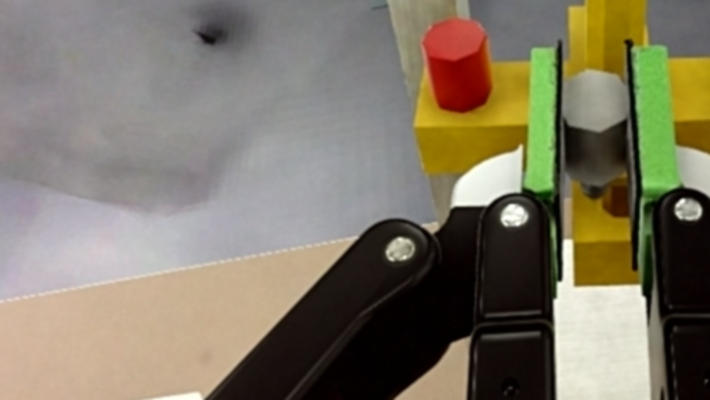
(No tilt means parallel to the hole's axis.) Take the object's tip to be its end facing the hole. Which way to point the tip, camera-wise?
Toward the camera.
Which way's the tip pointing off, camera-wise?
Away from the camera.
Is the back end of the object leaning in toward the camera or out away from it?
toward
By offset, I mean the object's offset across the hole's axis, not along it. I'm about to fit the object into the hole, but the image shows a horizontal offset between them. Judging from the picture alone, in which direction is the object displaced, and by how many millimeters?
Left, 6 mm.
